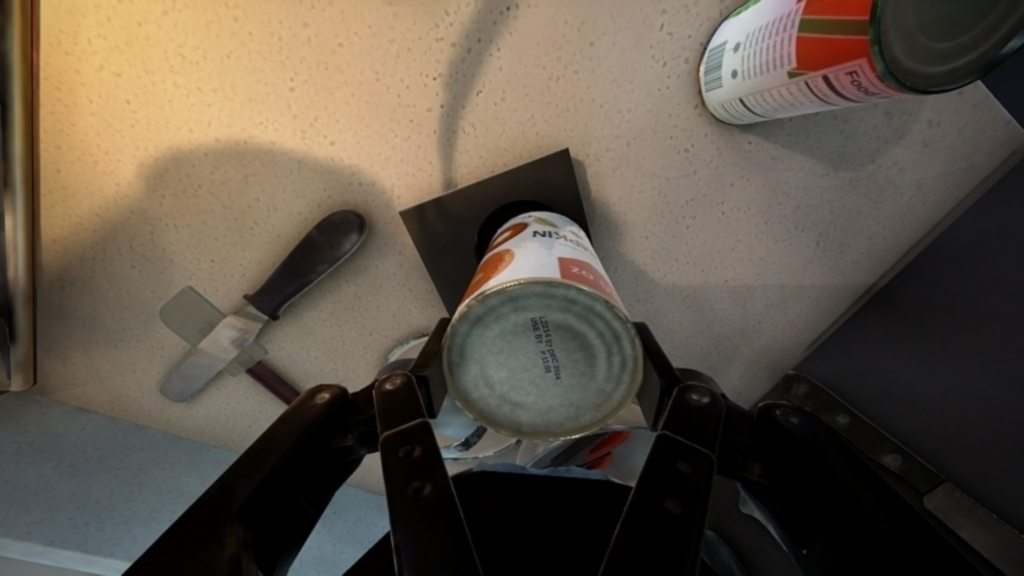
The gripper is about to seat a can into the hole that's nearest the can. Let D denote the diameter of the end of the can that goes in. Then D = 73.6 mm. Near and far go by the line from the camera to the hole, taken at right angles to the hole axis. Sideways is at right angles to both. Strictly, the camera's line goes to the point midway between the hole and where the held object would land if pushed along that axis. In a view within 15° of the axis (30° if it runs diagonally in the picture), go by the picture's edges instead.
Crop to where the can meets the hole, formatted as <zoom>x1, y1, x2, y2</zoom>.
<zoom>430, 160, 750, 480</zoom>
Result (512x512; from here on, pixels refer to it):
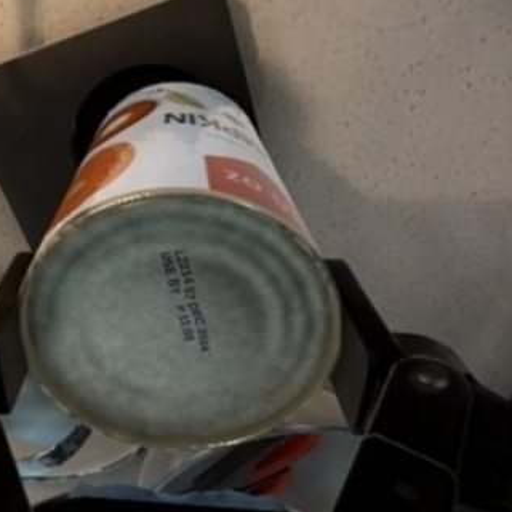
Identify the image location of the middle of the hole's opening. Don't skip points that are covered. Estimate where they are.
(150, 145)
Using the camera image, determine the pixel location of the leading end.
(174, 166)
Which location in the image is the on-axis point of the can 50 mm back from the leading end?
(175, 217)
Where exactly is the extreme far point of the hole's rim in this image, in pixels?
(176, 212)
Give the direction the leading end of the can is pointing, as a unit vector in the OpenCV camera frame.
[0.08, -0.43, 0.90]
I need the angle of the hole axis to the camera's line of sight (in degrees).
16°
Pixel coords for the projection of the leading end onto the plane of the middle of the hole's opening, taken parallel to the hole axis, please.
(169, 153)
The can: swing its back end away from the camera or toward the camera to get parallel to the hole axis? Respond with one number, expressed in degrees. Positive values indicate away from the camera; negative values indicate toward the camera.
0
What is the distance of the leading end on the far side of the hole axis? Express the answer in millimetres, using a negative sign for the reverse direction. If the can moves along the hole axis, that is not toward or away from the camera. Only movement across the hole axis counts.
+7.0
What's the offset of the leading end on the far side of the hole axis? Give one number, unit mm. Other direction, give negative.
+7.0
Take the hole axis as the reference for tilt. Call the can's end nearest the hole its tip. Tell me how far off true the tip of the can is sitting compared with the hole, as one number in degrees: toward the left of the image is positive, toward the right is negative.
-8°
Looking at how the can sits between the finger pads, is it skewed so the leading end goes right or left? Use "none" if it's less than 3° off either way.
none
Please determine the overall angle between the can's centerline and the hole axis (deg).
8°
